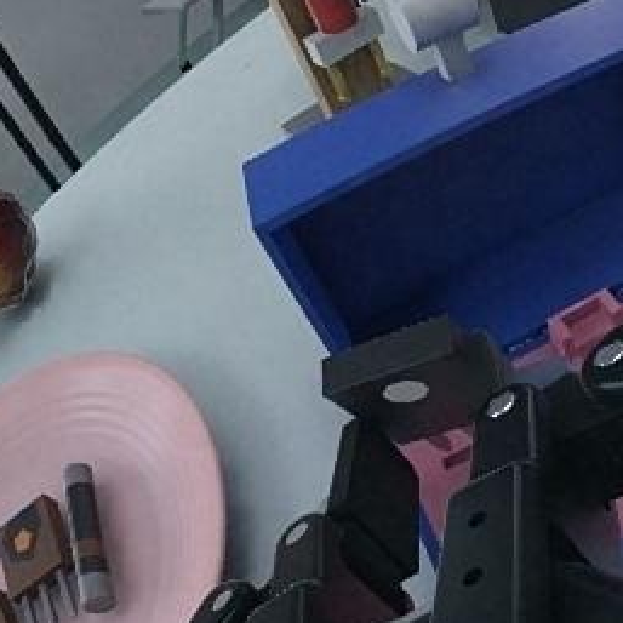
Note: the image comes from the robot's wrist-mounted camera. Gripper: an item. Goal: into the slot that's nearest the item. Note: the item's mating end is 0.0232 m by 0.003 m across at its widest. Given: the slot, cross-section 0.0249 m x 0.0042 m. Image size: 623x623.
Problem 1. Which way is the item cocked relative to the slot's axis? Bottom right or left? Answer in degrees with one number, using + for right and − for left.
12
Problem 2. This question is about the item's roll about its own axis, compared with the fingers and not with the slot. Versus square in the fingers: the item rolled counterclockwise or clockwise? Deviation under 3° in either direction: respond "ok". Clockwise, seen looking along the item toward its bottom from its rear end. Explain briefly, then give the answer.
Across its bottom, its midline runs from (447, 449) to (522, 427)
Square in the fingers, that would run from (450, 459) to (519, 417)
So it's rolled about 16° clockwise
Final answer: clockwise
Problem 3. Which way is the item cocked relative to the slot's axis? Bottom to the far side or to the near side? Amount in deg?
5° to the far side
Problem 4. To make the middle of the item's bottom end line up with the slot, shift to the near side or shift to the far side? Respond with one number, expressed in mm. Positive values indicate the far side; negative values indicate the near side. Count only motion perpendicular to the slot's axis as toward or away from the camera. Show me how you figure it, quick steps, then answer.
Bottom at (484, 438), slot at (483, 444)
Gap along the axis ≈ 5.4 mm
Pushed straight in, it lands at (489, 447)
Its miss has a component of 5.0 px to the near side
Scale that way ≈ 3.13 px/mm
Offset = 5.0 / 3.13 = 1.6 mm
Final answer: 1.6
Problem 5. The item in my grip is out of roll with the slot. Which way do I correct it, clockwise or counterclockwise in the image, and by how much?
Counterclockwise, by 18°.
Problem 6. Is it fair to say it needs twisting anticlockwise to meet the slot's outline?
Yes
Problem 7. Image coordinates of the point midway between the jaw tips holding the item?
(435, 406)
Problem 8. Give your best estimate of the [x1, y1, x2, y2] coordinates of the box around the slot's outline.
[440, 418, 527, 471]
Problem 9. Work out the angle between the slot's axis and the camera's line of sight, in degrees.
31
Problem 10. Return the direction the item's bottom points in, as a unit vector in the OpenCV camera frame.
[0.47, 0.47, 0.75]
